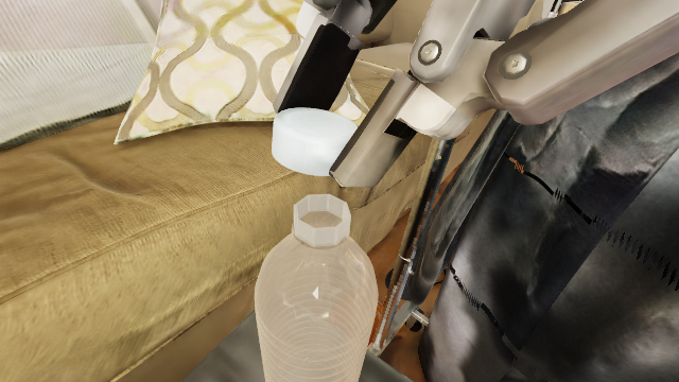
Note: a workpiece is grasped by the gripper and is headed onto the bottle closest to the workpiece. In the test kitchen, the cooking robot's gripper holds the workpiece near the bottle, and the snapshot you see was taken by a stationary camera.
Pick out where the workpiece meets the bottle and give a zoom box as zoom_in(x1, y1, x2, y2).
zoom_in(220, 110, 370, 260)
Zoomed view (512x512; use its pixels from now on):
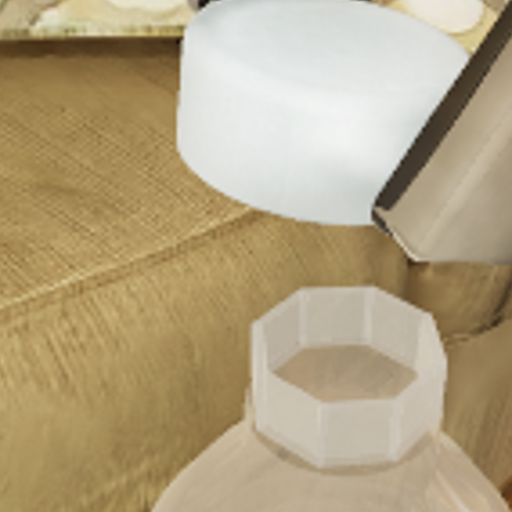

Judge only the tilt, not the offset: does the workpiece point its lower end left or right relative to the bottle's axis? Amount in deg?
5° left

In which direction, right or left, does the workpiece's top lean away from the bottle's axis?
Right

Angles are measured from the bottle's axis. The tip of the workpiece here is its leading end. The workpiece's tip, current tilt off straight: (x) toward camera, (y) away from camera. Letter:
x

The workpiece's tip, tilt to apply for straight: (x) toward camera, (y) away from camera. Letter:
y

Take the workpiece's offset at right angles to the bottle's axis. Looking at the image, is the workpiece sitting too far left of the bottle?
Yes

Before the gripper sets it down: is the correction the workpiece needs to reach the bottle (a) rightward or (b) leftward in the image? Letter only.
a

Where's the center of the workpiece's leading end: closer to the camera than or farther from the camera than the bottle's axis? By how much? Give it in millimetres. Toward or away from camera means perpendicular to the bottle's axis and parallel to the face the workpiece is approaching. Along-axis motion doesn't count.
0.3 mm closer
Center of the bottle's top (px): x=348, y=342
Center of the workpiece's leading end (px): x=319, y=154
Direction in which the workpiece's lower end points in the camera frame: [-0.18, 0.83, 0.52]
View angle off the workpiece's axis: 64°
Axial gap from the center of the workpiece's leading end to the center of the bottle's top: 26.0 mm
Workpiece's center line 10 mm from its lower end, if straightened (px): x=323, y=67
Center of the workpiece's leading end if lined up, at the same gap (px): x=362, y=156
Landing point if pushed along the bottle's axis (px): x=311, y=342
